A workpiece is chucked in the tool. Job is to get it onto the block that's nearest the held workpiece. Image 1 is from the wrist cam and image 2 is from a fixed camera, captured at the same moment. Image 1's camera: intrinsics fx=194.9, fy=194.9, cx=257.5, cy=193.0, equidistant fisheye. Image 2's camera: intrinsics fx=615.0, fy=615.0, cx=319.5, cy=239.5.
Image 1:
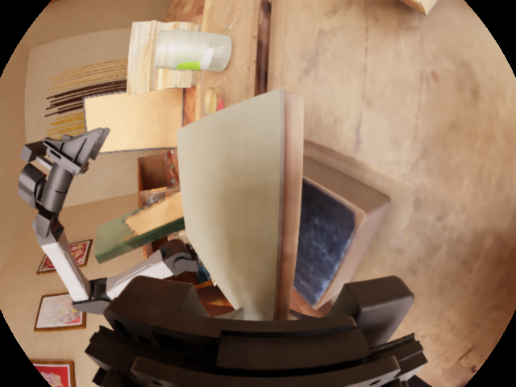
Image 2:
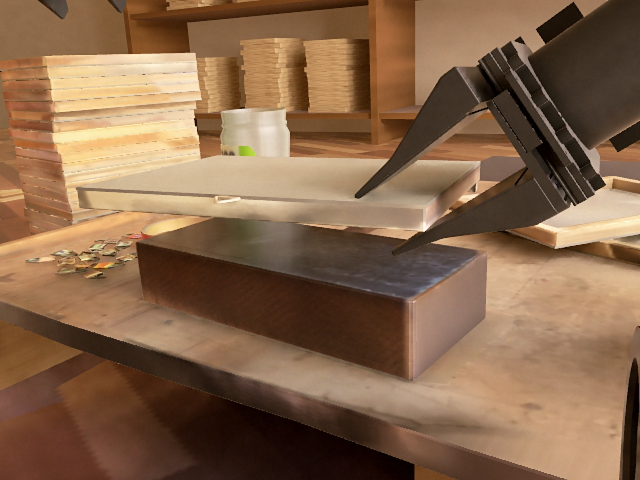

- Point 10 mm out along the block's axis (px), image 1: (241, 200)
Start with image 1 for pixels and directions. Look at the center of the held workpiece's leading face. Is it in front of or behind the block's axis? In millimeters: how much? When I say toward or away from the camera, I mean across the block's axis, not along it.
Behind, 0.9 mm
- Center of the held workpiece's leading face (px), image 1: (215, 206)
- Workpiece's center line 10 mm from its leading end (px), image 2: (292, 178)
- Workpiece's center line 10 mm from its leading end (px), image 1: (206, 208)
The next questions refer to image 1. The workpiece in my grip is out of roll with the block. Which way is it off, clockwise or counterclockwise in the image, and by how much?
Counterclockwise, by 13.5°.
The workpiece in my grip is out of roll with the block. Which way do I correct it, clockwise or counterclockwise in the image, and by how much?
Clockwise, by 13.5°.
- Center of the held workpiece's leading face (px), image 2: (293, 193)
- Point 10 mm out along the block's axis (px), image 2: (296, 232)
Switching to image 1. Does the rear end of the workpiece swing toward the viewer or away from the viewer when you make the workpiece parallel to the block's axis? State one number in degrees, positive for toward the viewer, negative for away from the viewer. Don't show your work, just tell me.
-0.8
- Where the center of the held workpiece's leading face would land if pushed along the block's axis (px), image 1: (249, 199)
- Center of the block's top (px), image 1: (249, 198)
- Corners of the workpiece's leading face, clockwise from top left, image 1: (185, 129), (304, 94), (285, 343), (194, 235)
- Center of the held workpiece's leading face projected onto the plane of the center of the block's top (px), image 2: (296, 246)
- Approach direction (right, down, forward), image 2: [0.04, 0.96, 0.27]
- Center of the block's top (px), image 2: (297, 246)
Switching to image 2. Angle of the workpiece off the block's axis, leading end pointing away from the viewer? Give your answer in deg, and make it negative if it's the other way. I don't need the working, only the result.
-1.2
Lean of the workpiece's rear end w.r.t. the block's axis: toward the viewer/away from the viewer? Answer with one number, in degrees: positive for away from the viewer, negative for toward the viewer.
1.2
